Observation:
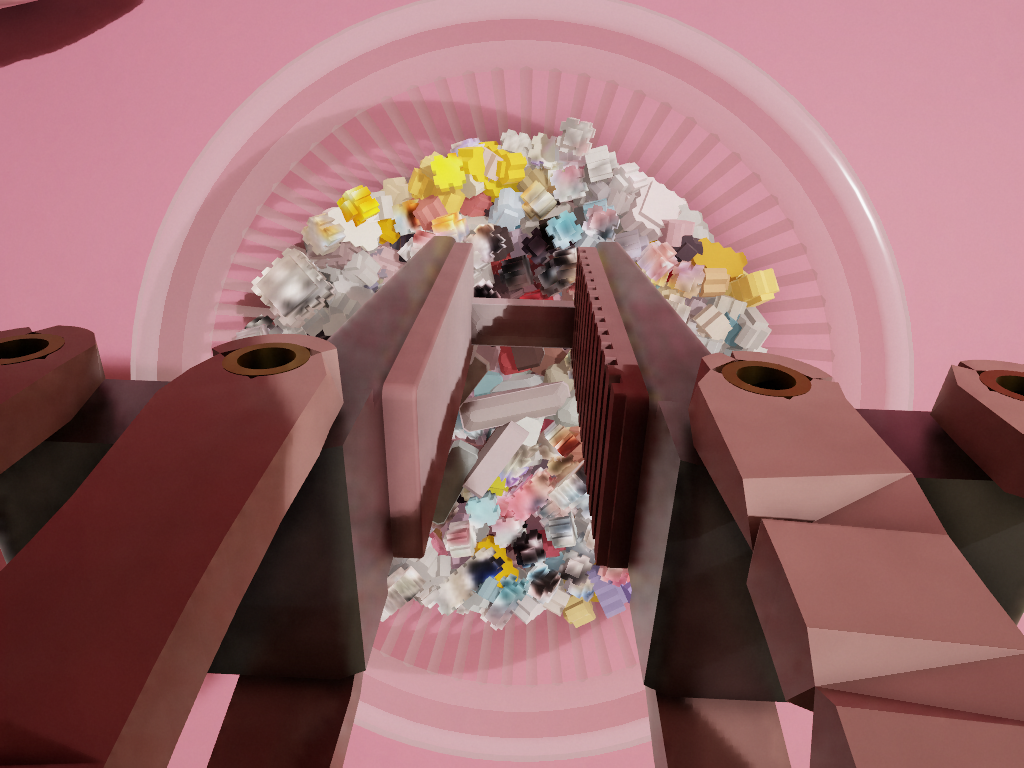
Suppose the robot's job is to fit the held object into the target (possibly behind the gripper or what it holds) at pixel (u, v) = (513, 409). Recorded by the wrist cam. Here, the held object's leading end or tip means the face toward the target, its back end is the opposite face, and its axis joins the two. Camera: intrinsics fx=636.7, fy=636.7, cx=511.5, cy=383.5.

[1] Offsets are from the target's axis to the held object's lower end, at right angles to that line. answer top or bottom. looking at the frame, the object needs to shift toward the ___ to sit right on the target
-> bottom
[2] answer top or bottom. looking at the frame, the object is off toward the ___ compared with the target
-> top
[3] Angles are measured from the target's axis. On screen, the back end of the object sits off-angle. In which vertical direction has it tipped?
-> Down
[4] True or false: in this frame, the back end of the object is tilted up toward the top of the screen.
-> False
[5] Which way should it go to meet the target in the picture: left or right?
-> Left
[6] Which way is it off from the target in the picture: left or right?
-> Right
